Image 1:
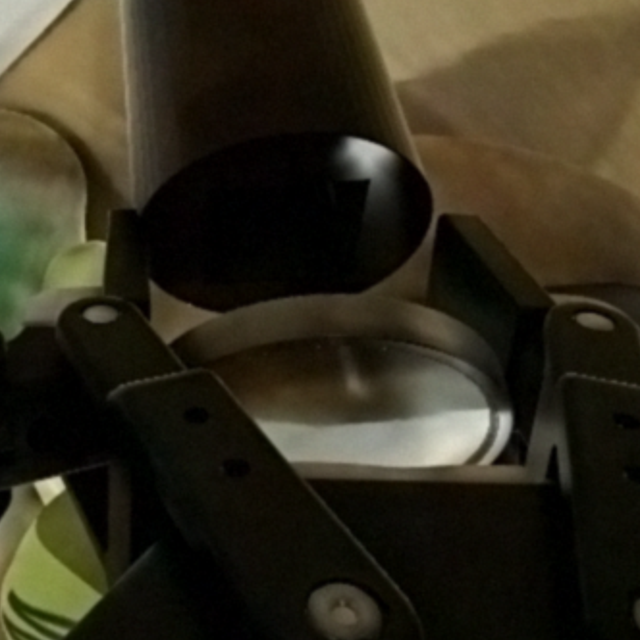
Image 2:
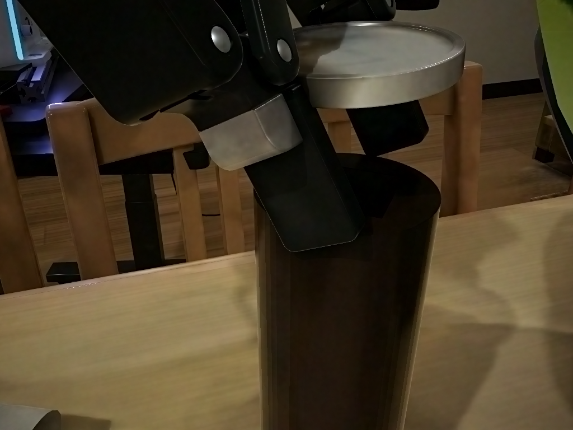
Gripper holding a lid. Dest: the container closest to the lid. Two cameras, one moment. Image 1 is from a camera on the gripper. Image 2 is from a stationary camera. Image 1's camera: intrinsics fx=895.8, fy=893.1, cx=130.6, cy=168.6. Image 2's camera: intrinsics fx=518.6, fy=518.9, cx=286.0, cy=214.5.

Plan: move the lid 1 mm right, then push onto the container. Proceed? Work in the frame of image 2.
Not yet. Tilt the lid's back end 4 deg right and 3 deg away from the camera, pivoting on its leading end. Then make that move, and slide it straight on.
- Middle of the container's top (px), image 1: (282, 235)
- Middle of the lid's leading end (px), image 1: (314, 401)
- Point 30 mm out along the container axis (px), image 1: (312, 382)
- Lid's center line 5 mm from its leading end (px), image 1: (318, 430)
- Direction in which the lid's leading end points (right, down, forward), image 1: [0.03, -0.71, 0.71]
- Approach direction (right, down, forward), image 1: [-0.05, -0.74, 0.67]
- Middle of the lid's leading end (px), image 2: (350, 71)
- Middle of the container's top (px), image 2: (345, 187)
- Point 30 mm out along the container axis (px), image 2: (352, 85)
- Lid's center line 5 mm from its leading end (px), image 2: (350, 52)
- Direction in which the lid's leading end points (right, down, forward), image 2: [0.07, 0.85, 0.52]
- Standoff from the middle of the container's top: 34 mm
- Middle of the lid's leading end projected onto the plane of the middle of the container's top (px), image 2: (343, 187)
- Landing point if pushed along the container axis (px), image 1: (281, 233)
